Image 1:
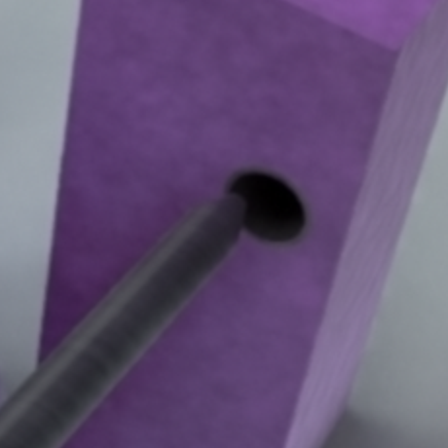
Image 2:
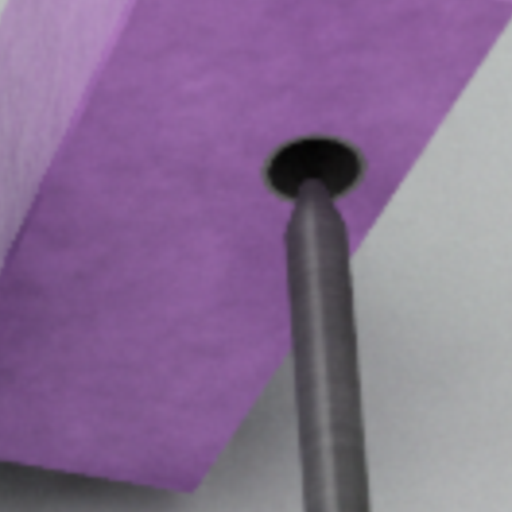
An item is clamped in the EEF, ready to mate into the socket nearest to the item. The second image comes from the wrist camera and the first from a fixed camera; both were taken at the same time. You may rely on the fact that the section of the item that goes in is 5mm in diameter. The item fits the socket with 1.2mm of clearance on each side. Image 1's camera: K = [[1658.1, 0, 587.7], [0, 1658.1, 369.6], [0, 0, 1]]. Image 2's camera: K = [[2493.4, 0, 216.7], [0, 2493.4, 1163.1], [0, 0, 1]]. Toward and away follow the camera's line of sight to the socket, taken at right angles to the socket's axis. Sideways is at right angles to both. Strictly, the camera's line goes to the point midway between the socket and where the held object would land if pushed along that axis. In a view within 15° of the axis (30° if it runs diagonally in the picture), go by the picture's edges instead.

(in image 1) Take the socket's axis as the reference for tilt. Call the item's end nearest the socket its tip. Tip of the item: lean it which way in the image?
Left
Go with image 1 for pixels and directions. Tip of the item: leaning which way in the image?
Right
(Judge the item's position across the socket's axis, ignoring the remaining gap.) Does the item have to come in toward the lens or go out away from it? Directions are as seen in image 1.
out
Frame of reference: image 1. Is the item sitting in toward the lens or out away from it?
in
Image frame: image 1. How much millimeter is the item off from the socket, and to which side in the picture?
2.3 mm to the left
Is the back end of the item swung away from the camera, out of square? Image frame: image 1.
No
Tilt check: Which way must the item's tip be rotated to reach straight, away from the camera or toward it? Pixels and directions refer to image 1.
The tip must be rotated 2.6° toward the camera.
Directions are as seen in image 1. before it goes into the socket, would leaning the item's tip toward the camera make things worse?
no
